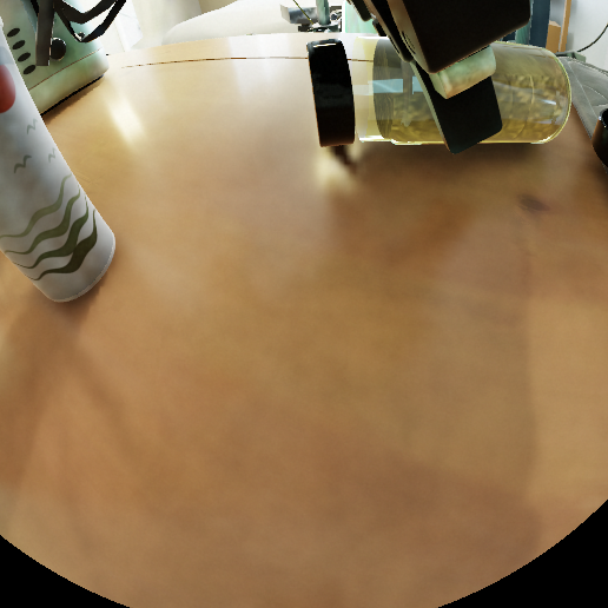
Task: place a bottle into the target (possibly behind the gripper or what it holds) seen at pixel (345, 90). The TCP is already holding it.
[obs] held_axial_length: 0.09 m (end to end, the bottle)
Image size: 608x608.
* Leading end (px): [359, 89]
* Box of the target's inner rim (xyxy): [337, 40, 354, 140]
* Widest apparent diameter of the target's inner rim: 101 px
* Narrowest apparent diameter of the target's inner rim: 11 px
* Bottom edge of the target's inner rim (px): [351, 140]
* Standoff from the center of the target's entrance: 3.8 mm
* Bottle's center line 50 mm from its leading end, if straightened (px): [475, 81]
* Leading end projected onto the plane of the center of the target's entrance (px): [349, 90]
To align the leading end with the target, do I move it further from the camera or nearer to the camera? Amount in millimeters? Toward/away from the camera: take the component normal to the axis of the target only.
Hard to tell from this view: somewhere between 7.0 mm further and 26.0 mm further. I'd look again from closer, or from another side.
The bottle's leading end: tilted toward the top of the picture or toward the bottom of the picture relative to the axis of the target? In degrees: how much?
Up, 4°
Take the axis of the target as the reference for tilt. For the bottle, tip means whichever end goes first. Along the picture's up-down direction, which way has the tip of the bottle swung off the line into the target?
Upward
